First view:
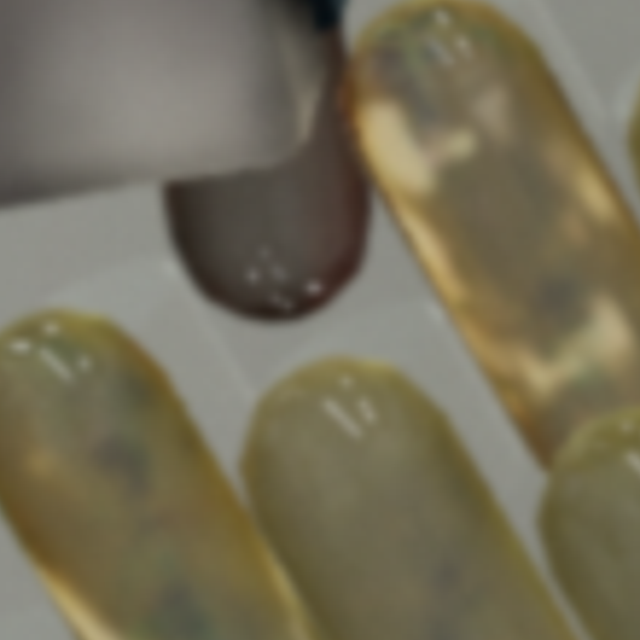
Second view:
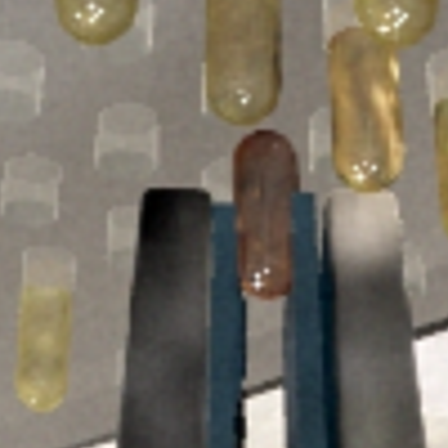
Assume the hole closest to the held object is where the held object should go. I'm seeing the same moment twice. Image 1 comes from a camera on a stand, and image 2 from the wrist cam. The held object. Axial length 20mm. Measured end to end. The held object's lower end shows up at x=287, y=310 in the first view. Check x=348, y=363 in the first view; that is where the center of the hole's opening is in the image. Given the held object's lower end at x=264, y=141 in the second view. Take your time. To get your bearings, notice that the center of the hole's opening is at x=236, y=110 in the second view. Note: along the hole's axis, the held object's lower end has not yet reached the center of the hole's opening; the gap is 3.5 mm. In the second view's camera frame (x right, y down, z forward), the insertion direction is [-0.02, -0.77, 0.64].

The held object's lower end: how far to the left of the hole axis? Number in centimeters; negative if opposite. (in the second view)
-0.3

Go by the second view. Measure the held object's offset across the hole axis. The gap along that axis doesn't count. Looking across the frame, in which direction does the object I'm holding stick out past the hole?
To the right.

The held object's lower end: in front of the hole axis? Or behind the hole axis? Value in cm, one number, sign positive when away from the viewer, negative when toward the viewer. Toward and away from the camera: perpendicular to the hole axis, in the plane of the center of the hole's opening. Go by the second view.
0.0

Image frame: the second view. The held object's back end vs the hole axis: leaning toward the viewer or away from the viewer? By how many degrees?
Toward, 20 degrees

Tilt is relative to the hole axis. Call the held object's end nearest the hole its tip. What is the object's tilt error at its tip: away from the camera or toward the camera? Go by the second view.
The tip is off by 20° away from the camera.
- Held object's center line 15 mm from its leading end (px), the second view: x=268, y=252
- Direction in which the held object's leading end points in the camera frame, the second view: [-0.04, -0.51, 0.86]
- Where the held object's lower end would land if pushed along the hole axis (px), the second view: x=263, y=109
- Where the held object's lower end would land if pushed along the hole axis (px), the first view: x=341, y=402
